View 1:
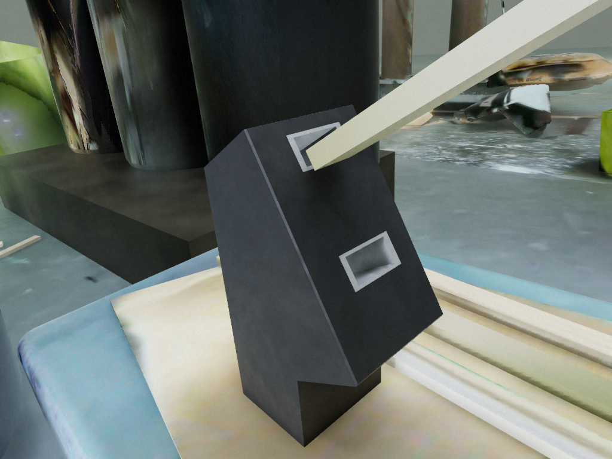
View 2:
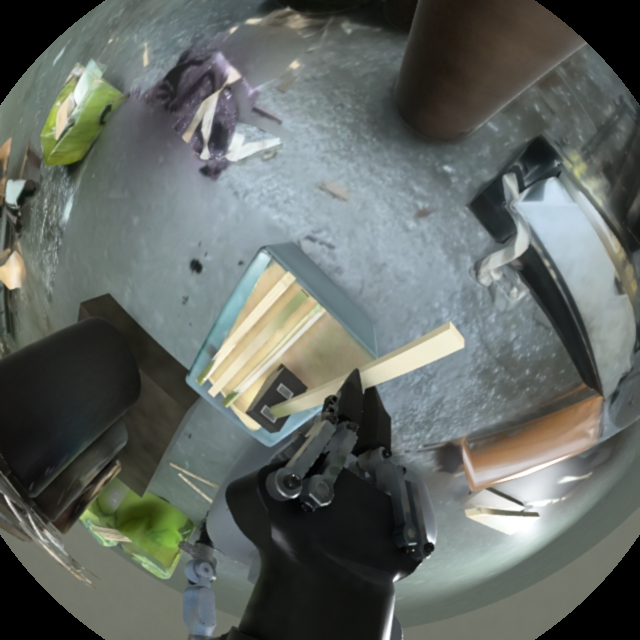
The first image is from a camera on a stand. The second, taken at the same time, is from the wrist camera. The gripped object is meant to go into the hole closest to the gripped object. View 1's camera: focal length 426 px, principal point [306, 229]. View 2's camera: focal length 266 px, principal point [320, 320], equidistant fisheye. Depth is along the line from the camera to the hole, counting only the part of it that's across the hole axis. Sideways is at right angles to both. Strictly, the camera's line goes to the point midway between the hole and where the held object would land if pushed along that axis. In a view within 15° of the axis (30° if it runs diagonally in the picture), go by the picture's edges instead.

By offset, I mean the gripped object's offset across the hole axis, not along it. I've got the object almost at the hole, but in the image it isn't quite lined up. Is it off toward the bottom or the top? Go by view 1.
bottom
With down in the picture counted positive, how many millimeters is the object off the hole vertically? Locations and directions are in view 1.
3.1 mm
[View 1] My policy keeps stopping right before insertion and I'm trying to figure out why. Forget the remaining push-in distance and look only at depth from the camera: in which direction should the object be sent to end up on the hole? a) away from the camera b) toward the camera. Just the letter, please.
a
